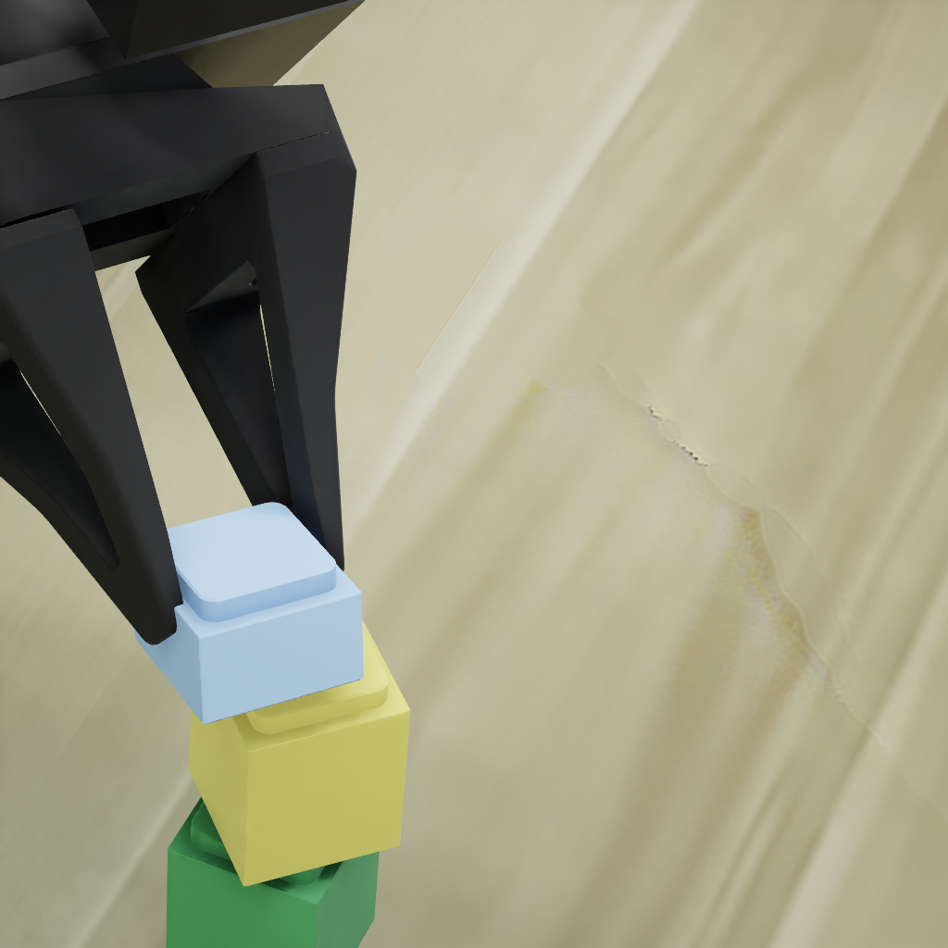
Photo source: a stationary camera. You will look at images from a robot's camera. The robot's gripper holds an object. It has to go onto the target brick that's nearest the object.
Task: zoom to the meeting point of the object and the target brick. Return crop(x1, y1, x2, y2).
crop(0, 380, 550, 930)
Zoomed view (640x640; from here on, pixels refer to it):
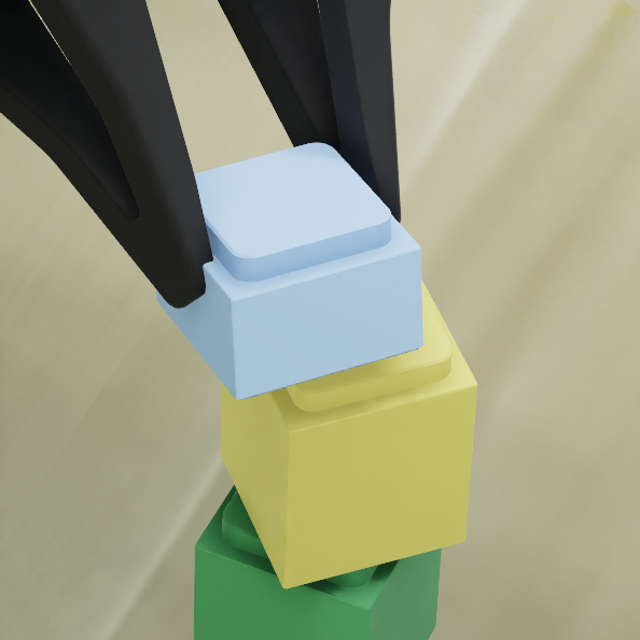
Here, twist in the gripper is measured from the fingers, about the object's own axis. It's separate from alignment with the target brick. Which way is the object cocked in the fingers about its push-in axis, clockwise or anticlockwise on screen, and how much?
clockwise, 5.9°
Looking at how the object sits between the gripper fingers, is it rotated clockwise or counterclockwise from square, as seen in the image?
Clockwise
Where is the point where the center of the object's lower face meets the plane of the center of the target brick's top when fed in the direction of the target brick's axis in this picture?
(288, 350)
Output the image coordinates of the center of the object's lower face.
(289, 326)
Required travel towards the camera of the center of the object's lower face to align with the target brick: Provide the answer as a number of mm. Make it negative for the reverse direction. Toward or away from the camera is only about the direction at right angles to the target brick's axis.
-7.6
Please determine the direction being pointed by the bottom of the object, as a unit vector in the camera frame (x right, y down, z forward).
[0.01, 0.86, 0.51]
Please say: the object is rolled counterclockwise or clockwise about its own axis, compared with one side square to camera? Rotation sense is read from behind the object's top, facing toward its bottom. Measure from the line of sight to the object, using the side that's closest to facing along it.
counterclockwise
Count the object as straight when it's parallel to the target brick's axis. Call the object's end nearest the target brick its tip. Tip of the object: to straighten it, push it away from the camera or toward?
Away
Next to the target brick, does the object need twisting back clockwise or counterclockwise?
clockwise
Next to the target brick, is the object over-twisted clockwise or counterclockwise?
counterclockwise
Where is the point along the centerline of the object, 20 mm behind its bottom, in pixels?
(284, 218)
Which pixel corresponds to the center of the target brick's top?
(350, 318)
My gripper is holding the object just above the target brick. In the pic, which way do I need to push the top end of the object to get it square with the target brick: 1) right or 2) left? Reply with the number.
1
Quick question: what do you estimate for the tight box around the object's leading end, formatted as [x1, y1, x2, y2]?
[156, 252, 424, 404]
